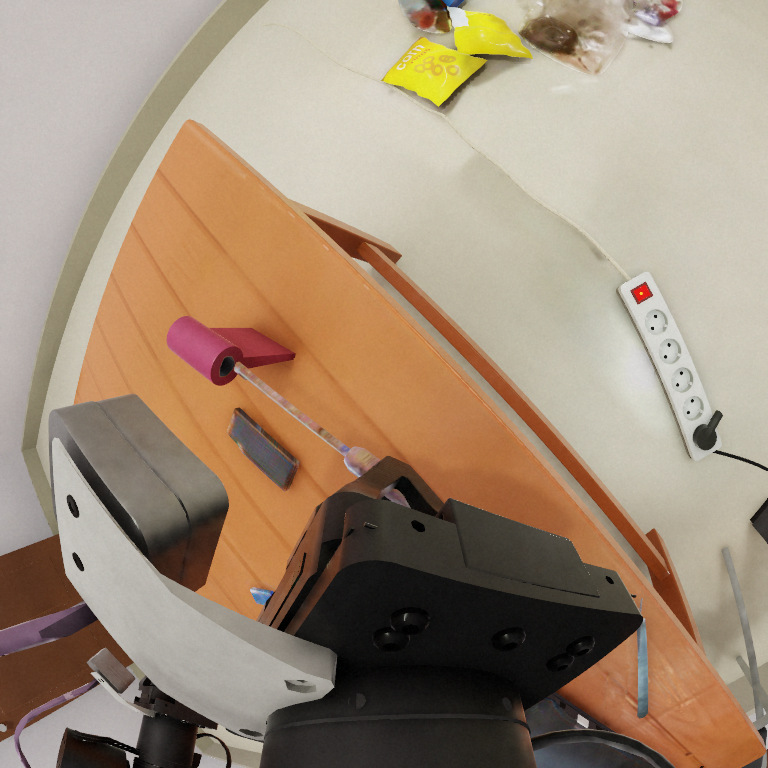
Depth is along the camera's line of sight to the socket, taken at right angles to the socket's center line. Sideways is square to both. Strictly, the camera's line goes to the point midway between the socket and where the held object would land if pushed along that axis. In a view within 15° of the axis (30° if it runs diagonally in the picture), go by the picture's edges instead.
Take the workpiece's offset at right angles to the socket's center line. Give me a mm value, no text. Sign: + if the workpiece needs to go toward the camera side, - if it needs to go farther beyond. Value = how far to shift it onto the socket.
5
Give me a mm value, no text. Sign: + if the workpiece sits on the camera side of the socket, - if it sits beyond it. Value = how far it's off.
-5
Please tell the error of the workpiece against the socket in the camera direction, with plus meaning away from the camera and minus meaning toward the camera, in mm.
+5 mm
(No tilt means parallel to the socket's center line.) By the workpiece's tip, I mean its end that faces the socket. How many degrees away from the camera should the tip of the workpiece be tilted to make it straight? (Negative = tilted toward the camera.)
3°
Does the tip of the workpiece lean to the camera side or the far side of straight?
It leans to the camera side, by 3°.
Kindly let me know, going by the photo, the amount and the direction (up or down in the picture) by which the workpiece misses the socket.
Up, 3 mm
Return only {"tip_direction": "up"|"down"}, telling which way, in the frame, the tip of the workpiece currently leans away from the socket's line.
{"tip_direction": "up"}
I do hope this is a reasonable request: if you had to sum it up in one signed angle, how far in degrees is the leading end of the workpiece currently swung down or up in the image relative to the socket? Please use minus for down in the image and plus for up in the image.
+4°
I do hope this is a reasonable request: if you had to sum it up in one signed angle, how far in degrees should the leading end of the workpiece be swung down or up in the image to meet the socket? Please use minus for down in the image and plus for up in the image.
-4°
